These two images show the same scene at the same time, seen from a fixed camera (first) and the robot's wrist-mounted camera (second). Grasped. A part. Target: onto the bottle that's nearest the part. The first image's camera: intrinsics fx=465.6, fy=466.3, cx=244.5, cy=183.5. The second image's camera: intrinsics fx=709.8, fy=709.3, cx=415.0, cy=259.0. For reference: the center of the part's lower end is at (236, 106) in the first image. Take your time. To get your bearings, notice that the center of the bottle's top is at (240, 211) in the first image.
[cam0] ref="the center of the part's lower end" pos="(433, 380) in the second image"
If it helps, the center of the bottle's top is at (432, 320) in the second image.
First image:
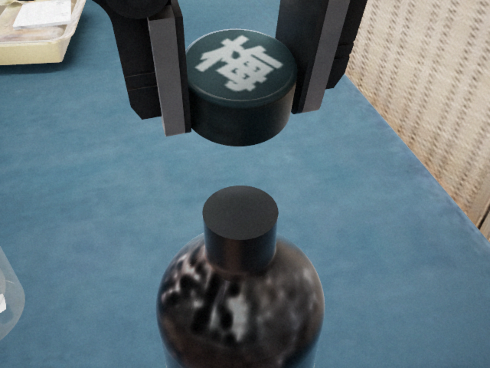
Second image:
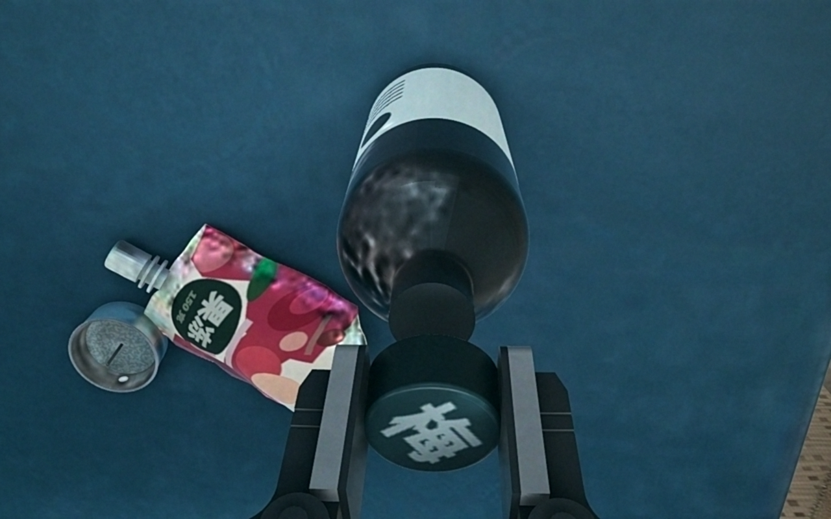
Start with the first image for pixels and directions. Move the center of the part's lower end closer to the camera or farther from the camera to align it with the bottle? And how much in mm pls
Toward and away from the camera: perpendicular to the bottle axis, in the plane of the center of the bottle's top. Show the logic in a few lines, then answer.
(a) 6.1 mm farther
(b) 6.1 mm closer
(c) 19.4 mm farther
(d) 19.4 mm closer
The first image: leading end at (236, 106), bottle at (240, 211)
The second image: leading end at (433, 380), bottle at (432, 320)
Let g be the gap along the axis, d the offset away from the first image's camera, and s the offset to the right in the first image
s ≈ -0.9 mm
In the first image it looks 28.8 mm out along the axis: 0.7 g + 0.71 d = 28.8
In the second image it looks 13.4 mm out along the axis: 0.53 g - 0.82 d + 0.21 s = 13.4
Solving: g = 35.0 mm, d = 6.1 mm
Answer: b
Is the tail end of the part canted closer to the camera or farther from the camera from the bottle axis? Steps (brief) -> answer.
If it were straight, the part would be seen about 57° from end-on
It's seen about 46° from end-on
Its tail end leans 57 - 46 = 11° closer to the camera, so its leading end points farther from the camera
Answer: closer
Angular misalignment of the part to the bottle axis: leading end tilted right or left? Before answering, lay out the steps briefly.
Leading end at (236, 106)
10 mm back along its center line: (238, 78)
If it were straight, that would be at (236, 73)
The difference has a component of 1.6 px right
At about 3.85 px/mm, that's 1.6 / 3.85 = 0.4 mm
Its tail end leans asin(0.4 / 10) = 2° that way, so its leading end points left
Answer: left
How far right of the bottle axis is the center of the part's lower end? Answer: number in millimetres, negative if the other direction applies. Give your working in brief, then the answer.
Leading end at (236, 106), bottle at (240, 211)
Gap along the axis ≈ 35.0 mm
Pushed straight on, it lands at (237, 197)
Its miss has a component of 2.8 px left
Scale that way ≈ 3.12 px/mm
Offset = 2.8 / 3.12 = 0.9 mm
Answer: -0.9
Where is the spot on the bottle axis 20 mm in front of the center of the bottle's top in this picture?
(240, 162)
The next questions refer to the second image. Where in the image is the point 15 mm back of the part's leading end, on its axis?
(432, 433)
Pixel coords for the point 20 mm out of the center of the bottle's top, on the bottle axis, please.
(431, 363)
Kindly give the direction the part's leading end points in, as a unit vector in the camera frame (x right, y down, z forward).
[0.04, -0.63, 0.78]
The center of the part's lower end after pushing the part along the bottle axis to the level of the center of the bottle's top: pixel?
(434, 302)
